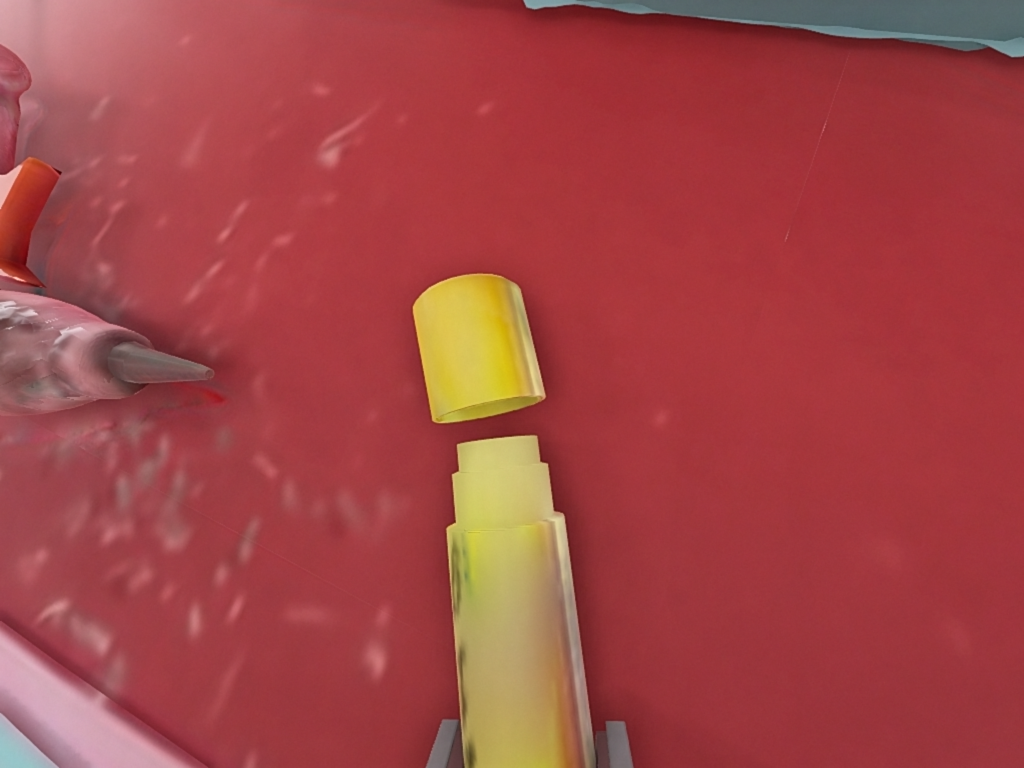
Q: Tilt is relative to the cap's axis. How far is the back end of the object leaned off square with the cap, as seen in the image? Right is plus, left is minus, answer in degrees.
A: -5.9°

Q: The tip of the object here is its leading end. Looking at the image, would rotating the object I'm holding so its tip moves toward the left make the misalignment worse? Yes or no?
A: No
